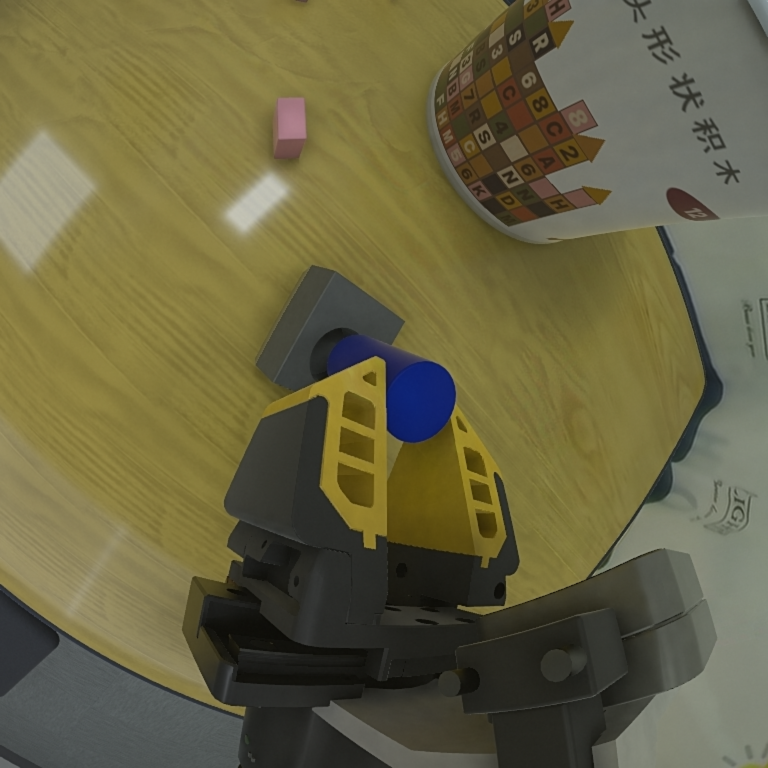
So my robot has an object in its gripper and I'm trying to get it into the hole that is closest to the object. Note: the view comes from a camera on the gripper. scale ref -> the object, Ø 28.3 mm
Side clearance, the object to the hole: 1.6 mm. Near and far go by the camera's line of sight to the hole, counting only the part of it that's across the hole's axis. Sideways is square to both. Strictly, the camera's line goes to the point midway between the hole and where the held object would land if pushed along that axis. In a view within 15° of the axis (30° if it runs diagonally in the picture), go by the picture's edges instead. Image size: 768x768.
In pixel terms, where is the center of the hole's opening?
(338, 359)
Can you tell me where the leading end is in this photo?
(355, 364)
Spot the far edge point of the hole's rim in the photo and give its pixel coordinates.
(359, 372)
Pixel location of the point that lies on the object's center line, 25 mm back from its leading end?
(379, 378)
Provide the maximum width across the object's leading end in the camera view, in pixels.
62 px
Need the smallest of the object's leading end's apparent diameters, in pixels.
55 px
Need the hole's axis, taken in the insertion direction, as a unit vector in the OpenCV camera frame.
[-0.59, -0.37, 0.72]
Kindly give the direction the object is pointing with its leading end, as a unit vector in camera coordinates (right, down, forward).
[-0.44, -0.26, 0.86]
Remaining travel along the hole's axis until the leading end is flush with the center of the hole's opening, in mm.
13.6 mm
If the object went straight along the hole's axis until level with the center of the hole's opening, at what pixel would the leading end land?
(340, 355)
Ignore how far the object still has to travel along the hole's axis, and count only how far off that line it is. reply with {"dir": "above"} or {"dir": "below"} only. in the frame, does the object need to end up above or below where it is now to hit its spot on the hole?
{"dir": "below"}
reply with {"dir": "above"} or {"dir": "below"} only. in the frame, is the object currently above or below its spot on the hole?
{"dir": "above"}
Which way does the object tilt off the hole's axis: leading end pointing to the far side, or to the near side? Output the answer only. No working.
far side
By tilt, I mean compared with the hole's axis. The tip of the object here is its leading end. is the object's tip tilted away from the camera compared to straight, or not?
yes
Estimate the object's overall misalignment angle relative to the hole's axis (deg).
13°
